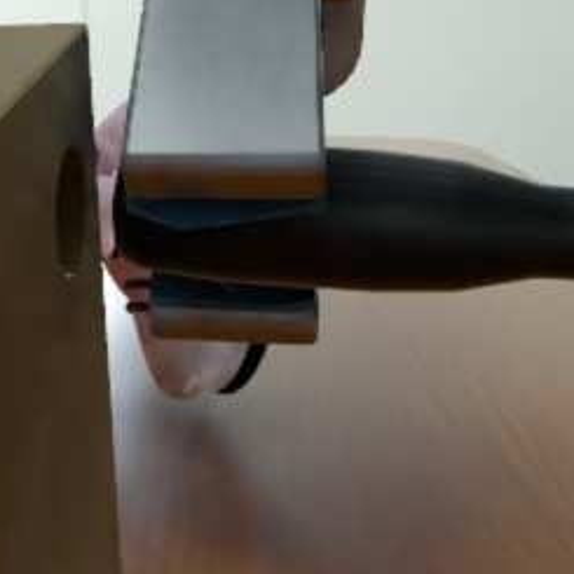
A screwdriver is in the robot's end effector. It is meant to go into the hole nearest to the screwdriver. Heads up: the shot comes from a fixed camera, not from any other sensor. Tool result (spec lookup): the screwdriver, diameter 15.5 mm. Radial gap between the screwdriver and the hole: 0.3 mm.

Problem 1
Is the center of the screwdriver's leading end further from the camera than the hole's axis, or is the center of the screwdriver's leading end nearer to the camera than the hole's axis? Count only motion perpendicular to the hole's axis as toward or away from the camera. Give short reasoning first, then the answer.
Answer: Leading end at (113, 203), hole at (72, 210)
Gap along the axis ≈ 6.0 mm
Pushed straight in, it lands at (63, 202)
Its miss has a component of 8.8 px nearer to the camera
Scale that way ≈ 1.94 px/mm
Offset = 8.8 / 1.94 = 4.5 mm
=> Nearer
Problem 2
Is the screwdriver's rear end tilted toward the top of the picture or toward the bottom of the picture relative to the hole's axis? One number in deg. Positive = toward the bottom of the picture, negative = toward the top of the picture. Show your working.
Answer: Leading end at (113, 203)
30 mm back along its center line: (389, 221)
If it were straight, that would be at (389, 209)
The difference has a component of 11.5 px toward the bottom of the picture
At about 9.37 px/mm, that's 11.5 / 9.37 = 1.2 mm
Its rear end leans asin(1.2 / 30) = 2° that way, so its leading end points toward the top of the picture
=> +2
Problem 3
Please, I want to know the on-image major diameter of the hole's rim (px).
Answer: 134 px
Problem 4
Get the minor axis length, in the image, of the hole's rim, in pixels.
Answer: 30 px
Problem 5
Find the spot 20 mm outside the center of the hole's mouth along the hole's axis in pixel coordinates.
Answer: (240, 214)
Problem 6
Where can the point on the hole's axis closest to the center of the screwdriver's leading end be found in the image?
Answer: (120, 211)
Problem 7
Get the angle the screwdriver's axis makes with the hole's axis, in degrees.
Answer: 3 degrees
